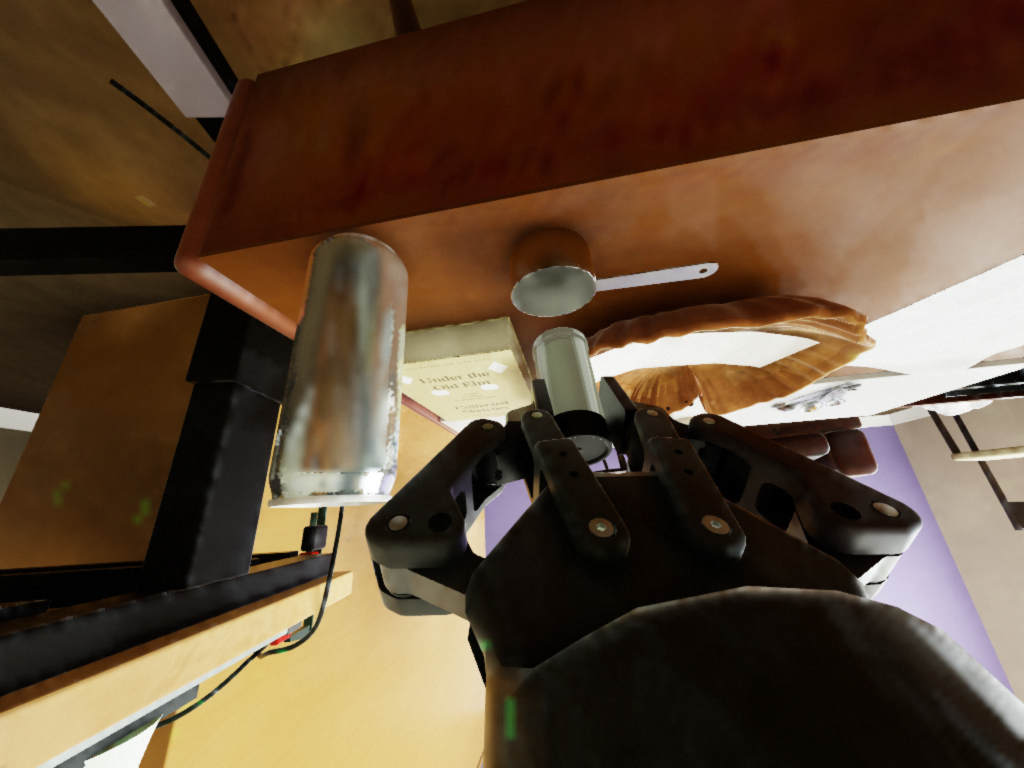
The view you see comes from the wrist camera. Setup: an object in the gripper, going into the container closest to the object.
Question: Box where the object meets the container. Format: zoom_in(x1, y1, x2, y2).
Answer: zoom_in(420, 170, 760, 510)
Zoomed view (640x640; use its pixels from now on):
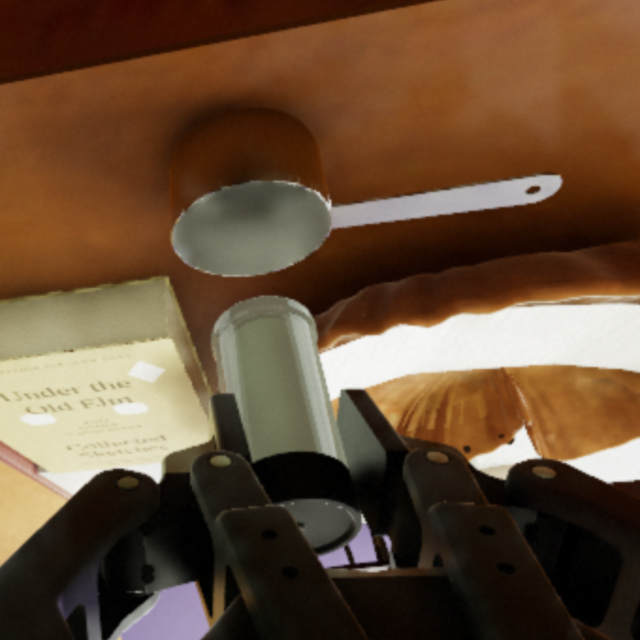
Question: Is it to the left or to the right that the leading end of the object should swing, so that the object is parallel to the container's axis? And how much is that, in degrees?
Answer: 2° right
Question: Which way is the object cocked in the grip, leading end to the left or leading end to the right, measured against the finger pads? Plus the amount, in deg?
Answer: 1° left
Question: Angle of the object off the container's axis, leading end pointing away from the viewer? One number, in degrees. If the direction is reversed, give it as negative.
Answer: 20
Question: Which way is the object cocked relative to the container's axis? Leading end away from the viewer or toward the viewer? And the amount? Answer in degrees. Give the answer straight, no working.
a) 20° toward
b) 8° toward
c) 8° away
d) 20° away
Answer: d
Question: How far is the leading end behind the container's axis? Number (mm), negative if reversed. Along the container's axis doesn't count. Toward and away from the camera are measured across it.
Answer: 0.2
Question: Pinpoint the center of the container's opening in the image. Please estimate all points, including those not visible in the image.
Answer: (251, 233)
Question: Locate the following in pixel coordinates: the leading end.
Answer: (262, 335)
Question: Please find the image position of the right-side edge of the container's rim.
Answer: (330, 221)
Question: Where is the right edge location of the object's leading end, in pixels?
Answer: (315, 327)
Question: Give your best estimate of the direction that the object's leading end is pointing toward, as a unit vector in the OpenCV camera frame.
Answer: [-0.03, -0.76, 0.65]
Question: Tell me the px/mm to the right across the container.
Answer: 3.0
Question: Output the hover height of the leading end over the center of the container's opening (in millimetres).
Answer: 38.0
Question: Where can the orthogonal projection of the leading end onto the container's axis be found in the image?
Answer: (262, 335)
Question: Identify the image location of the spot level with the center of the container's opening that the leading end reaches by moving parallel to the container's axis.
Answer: (251, 234)
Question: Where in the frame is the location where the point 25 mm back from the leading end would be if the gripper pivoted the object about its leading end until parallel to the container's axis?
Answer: (271, 409)
